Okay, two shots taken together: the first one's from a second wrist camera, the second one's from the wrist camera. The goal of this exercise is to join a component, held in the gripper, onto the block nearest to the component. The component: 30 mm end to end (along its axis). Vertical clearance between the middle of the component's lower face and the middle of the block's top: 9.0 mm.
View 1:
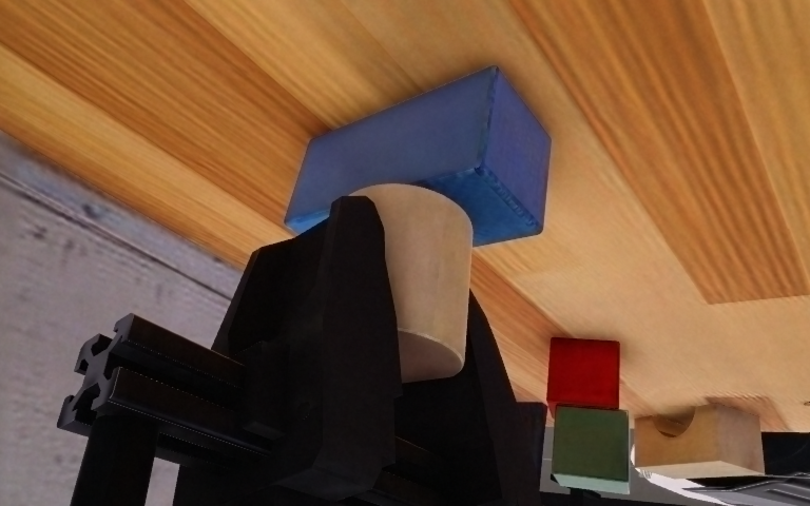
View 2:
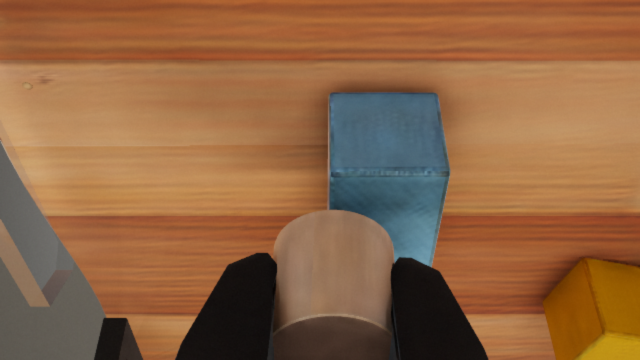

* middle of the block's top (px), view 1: (404,230)
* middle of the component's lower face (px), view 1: (403,225)
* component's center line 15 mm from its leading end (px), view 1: (394,288)
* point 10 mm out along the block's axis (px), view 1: (396,266)
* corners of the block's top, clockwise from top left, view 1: (279,225), (479,166), (545,236), (352,273)
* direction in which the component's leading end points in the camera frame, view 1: [0.12, -0.84, 0.53]
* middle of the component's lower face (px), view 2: (333,250)
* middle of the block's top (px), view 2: (382,250)
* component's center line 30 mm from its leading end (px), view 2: (332,356)
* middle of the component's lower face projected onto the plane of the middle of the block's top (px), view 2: (333,221)
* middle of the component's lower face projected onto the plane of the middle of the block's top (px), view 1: (411,190)

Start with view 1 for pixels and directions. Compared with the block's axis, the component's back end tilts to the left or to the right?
right

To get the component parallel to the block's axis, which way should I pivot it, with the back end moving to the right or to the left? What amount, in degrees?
left, 3 degrees

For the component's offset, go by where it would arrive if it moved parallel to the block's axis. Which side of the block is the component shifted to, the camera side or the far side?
The camera side, 17.9 mm.

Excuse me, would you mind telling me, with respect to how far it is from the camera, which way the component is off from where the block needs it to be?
Too near the camera

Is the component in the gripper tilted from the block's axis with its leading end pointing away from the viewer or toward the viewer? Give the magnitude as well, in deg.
away, 5 degrees

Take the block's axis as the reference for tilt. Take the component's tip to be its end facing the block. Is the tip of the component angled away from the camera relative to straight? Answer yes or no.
yes

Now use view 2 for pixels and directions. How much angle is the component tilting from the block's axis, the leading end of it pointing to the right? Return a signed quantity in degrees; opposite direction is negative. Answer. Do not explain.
1
